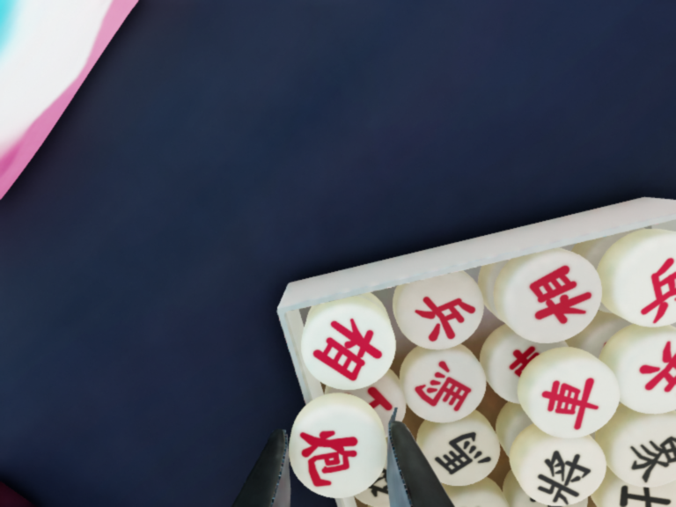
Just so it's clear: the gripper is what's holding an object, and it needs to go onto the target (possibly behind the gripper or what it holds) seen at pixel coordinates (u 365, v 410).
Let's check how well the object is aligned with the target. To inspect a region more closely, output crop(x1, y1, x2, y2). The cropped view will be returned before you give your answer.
crop(220, 257, 470, 507)
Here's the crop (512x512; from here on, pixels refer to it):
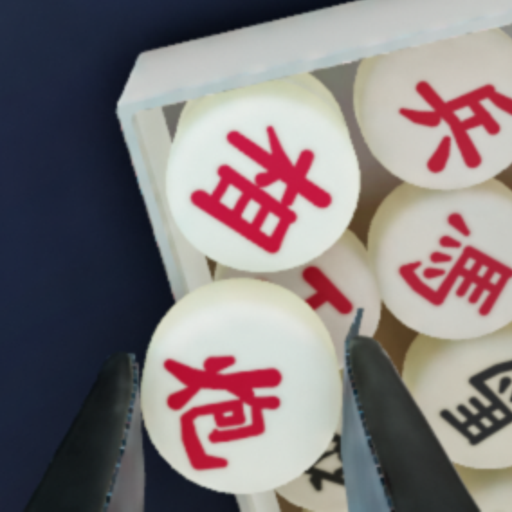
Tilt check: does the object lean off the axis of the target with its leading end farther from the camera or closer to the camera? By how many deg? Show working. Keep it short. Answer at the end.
If it were straight, the object would be seen about 40° from end-on
It's seen about 32° from end-on
Its tail end leans 40 - 32 = 8° closer to the camera, so its leading end points farther from the camera
So: Farther, 8 degrees
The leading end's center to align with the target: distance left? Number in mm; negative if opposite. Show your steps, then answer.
Leading end at (241, 363), target at (297, 313)
Gap along the axis ≈ 10.3 mm
Pushed straight on, it lands at (241, 315)
Its miss has a component of 56.2 px left
Scale that way ≈ 6.46 px/mm
Offset = 56.2 / 6.46 = 8.7 mm
So: -8.7
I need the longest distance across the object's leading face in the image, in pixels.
187 px
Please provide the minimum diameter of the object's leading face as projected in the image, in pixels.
176 px
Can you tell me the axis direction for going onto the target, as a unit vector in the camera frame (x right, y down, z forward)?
[0.00, -0.23, 0.97]
